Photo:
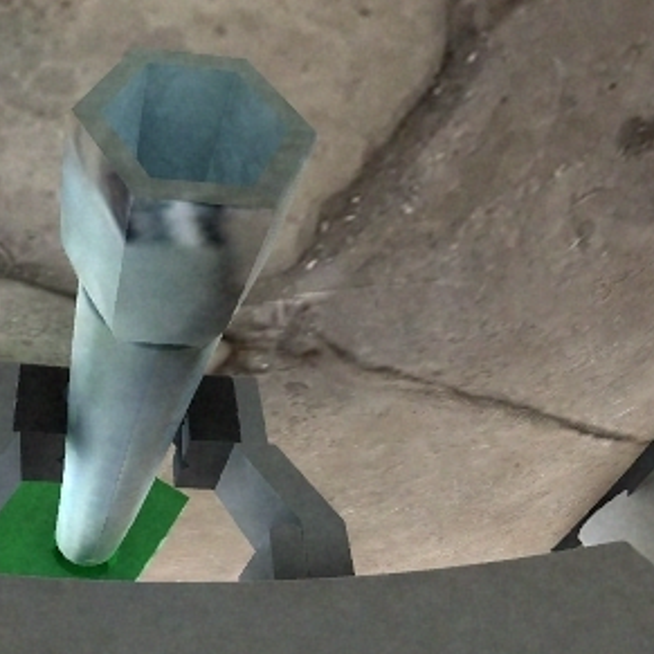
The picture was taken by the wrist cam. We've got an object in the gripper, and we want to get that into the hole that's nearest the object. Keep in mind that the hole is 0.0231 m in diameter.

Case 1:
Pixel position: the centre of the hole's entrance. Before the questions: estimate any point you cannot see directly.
(85, 546)
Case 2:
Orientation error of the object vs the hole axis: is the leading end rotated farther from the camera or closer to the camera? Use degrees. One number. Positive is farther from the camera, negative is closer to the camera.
11.3
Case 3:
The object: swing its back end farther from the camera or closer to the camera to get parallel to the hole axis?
Farther
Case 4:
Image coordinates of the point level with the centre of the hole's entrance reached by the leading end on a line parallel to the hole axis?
(85, 541)
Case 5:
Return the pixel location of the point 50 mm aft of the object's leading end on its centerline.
(98, 495)
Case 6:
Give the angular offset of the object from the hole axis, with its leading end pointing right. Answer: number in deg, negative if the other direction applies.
0.6
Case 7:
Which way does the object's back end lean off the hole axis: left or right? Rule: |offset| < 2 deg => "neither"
neither
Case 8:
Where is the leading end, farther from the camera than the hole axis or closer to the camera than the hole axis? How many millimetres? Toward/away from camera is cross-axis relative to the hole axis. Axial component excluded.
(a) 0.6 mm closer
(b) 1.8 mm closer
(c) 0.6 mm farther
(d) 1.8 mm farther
d
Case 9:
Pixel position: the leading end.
(87, 535)
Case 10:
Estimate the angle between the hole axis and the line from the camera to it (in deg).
23.4 deg
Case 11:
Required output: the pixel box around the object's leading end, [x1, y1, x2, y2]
[55, 504, 120, 566]
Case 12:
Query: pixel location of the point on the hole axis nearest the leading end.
(87, 539)
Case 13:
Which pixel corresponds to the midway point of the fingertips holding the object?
(122, 383)
